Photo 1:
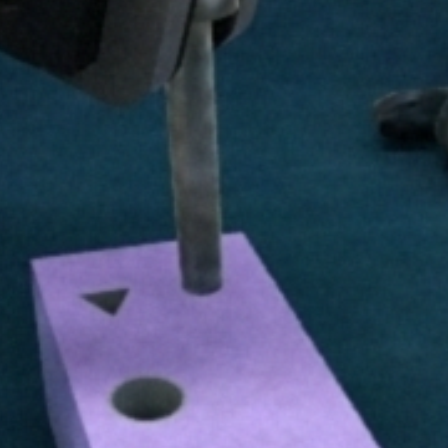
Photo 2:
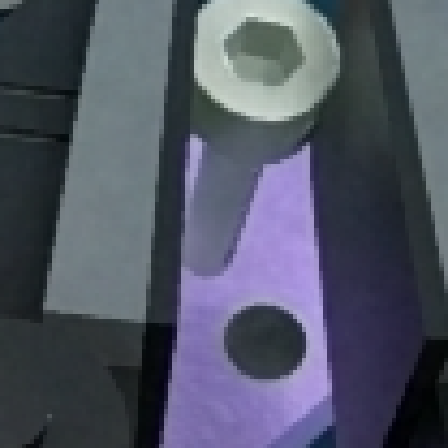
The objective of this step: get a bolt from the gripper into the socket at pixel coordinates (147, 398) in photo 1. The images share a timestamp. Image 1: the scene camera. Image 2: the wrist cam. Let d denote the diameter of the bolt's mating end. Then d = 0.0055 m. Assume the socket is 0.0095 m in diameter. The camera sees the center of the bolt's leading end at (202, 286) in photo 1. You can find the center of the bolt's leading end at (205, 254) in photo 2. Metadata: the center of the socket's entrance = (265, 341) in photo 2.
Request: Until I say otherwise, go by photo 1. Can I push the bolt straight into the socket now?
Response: Not yet. Swing the bolt's tail end 3° right and 2° towards the camera, pivoting on its leading end. Shift the bolt 7.6 mm left and 5.5 mm towards the camera. Then slide it straight in.
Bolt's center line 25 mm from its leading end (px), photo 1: (190, 93)
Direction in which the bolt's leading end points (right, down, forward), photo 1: [0.04, 0.76, 0.65]
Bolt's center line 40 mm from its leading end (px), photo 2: (260, 62)
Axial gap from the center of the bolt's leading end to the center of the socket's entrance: 14.0 mm
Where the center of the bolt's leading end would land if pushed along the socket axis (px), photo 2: (192, 305)
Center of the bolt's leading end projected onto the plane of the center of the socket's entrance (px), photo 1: (202, 374)
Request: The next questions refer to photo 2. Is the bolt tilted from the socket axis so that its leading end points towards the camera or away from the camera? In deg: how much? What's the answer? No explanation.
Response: Away, 4°
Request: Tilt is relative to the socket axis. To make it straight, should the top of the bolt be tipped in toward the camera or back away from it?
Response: It should be tipped 4 degrees back away from the camera.
